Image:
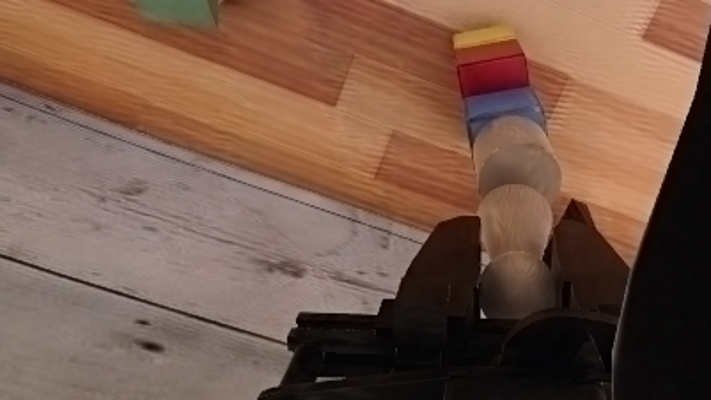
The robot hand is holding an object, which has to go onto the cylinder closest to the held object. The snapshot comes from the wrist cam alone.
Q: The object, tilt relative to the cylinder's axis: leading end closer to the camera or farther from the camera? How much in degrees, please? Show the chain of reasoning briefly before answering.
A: Leading end at (514, 218)
50 mm back along its center line: (517, 293)
If it were straight, that would be at (536, 310)
The difference has a component of 19.8 px closer to the camera
At about 3.36 px/mm, that's 19.8 / 3.36 = 5.9 mm
Its rear end leans asin(5.9 / 50) = 7° that way, so its leading end points farther from the camera
Answer: farther, 7 degrees
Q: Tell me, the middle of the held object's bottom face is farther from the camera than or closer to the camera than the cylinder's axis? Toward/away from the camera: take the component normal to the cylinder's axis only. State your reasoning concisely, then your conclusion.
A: Leading end at (514, 218), cylinder at (520, 181)
Gap along the axis ≈ 16.1 mm
Pushed straight on, it lands at (509, 197)
Its miss has a component of 12.2 px farther from the camera
Scale that way ≈ 2.62 px/mm
Offset = 12.2 / 2.62 = 4.7 mm
Answer: farther
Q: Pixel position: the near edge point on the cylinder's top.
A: (509, 143)
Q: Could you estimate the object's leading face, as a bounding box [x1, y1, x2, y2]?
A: [476, 183, 552, 253]
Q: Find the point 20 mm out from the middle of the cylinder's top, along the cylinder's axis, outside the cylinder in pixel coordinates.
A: (527, 207)
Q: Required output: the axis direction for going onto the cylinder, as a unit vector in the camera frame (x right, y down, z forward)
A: [-0.04, -0.32, 0.95]
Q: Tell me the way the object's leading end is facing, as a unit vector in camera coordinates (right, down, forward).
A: [0.06, -0.23, 0.97]
